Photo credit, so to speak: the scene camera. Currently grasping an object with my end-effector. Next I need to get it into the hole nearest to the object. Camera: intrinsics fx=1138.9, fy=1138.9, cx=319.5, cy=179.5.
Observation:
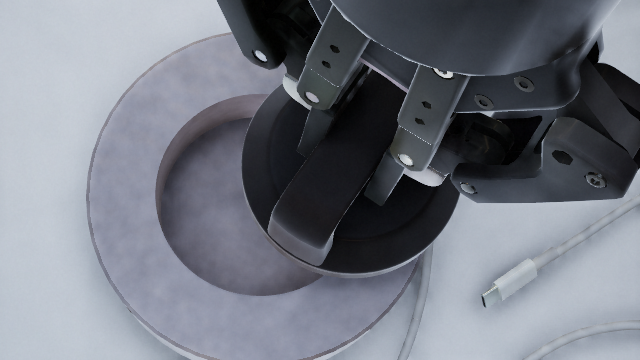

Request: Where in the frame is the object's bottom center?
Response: (350, 172)

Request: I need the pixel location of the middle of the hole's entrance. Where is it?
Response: (261, 192)

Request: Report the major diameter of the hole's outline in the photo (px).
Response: 211

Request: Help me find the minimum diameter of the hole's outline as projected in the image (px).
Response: 201

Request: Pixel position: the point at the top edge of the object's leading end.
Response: (350, 68)

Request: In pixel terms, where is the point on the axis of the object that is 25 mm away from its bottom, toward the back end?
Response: (356, 155)

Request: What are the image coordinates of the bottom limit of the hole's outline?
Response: (259, 297)

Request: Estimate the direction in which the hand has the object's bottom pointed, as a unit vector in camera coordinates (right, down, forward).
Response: [-0.06, 0.22, 0.97]

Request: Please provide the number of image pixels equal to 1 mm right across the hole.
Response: 2.7

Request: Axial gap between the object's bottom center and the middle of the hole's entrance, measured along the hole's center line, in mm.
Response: Hard to tell when looking along the axis: roughly 15 to 58 mm. A look from the side would settle it.

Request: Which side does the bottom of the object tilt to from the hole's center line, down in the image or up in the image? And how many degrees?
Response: 1° up

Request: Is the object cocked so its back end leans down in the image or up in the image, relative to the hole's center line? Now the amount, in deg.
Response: 1° down

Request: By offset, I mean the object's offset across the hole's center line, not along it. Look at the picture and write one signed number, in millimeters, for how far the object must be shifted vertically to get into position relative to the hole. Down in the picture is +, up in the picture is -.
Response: +3.1 mm

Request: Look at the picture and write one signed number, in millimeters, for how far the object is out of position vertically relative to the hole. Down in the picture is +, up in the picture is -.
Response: -3.1 mm

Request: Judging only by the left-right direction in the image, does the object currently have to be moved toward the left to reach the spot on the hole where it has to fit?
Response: Yes

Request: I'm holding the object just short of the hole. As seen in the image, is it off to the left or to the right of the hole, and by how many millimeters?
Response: To the right, 31.3 mm
